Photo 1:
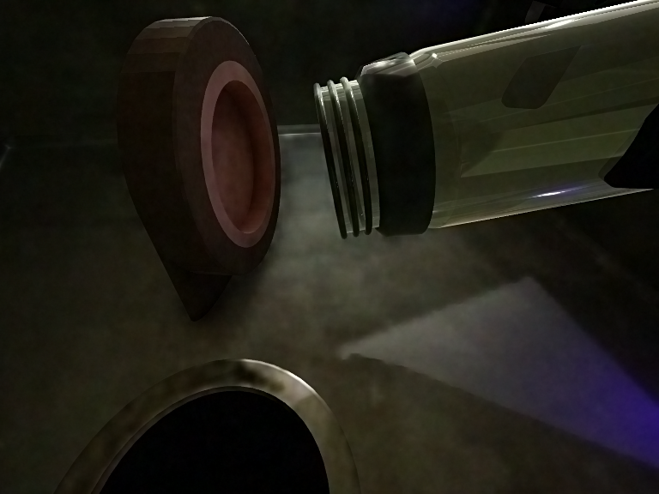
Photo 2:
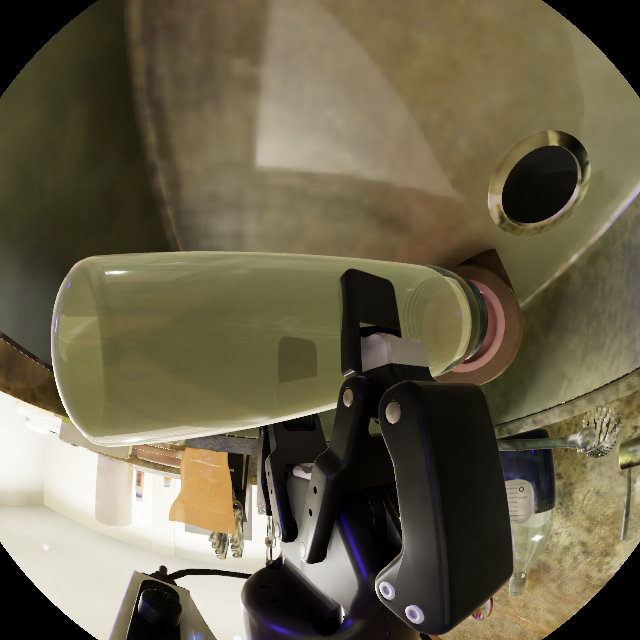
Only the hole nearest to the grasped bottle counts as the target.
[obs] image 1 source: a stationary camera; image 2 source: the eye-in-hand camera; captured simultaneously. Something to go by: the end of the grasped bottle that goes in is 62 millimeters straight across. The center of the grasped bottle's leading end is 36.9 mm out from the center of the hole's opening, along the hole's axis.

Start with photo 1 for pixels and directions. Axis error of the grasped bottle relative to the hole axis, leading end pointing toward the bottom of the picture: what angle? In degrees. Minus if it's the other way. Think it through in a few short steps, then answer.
Leading end at (328, 167)
50 mm back along its center line: (448, 143)
If it were straight, that would be at (452, 168)
The difference has a component of 25.1 px toward the top of the picture
At about 2.61 px/mm, that's 25.1 / 2.61 = 9.6 mm
Its rear end leans asin(9.6 / 50) = 11° that way, so its leading end points toward the bottom of the picture
So: 11
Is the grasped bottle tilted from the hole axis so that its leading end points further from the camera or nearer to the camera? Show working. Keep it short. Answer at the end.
If it were straight, the grasped bottle would be seen about 83° from end-on
It's seen about 89° from end-on
Its rear end leans 89 - 83 = 6° further from the camera, so its leading end points nearer to the camera
So: nearer
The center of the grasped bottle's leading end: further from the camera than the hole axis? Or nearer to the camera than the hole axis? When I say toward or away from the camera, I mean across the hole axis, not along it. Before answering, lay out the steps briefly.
Photo 1: leading end at (328, 167), hole at (249, 162)
Photo 2: leading end at (449, 318), hole at (460, 325)
Let g be the gap along the axis, d the offset away from photo 1's camera, and s the offset downward in photo 1
s ≈ 1.9 mm
In photo 1 it looks 32.0 mm out along the axis: 0.93 g + 0.38 d = 32.0
In photo 2 it looks 9.0 mm out along the axis: 0.38 g + 0.92 d + 0.08 s = 9.0
Solving: g = 36.7 mm, d = -5.5 mm
So: nearer
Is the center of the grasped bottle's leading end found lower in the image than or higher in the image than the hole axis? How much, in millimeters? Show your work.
Leading end at (328, 167), hole at (249, 162)
Gap along the axis ≈ 36.9 mm
Pushed straight in, it lands at (244, 167)
Its miss has a component of 4.4 px toward the bottom of the picture
Scale that way ≈ 2.35 px/mm
Offset = 4.4 / 2.35 = 1.9 mm
So: lower, 1.9 mm
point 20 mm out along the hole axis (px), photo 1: (292, 162)
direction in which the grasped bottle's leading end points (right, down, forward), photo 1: [-0.98, 0.18, 0.06]
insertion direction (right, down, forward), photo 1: [-0.99, -0.04, 0.11]
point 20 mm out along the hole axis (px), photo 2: (451, 322)
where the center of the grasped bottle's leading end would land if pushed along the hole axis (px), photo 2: (467, 323)
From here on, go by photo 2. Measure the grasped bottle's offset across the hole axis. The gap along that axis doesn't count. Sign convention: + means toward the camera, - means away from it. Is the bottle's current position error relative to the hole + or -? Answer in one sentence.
The error is +.
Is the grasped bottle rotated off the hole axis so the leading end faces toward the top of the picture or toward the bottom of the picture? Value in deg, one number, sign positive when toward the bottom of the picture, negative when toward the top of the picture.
-12
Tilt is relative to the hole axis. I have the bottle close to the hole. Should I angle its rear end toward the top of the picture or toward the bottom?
Top
